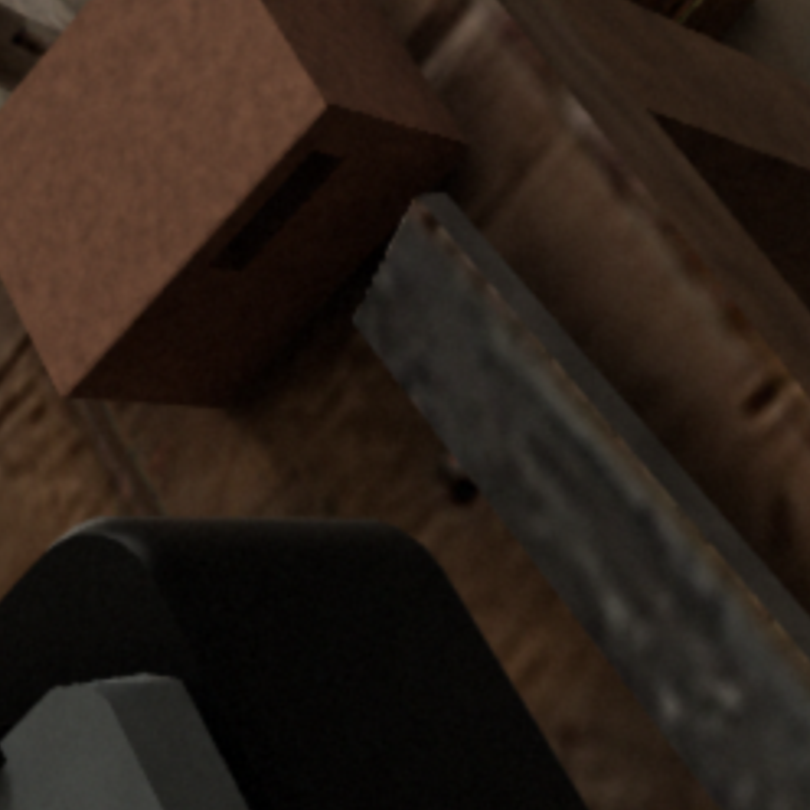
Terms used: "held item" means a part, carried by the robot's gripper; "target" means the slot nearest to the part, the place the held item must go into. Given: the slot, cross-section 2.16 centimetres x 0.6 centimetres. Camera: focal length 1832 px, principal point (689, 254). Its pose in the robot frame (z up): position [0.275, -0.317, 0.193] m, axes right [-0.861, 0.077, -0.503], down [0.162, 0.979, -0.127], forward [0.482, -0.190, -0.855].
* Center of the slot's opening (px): (276, 212)
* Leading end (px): (395, 251)
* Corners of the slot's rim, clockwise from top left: (312, 150), (345, 158), (241, 271), (207, 266)
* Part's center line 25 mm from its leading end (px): (511, 397)
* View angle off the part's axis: 61.6°
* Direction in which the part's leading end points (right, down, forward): [-0.61, -0.69, 0.38]
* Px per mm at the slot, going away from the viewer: 4.3
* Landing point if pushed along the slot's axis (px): (342, 166)
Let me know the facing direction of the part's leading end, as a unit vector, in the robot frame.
[0.60, -0.80, 0.07]
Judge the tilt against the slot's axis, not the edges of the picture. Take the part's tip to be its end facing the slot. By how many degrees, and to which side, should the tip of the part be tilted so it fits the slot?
5.5° to the right
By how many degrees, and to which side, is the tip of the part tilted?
5.5° to the left
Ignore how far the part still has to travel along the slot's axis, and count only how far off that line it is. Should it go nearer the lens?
No
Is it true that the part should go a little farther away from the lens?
Yes
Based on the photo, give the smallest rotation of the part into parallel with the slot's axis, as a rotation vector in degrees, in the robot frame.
[3, 2, -4]
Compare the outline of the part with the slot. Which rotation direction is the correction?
Clockwise
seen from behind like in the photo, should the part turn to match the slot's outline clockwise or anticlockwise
clockwise
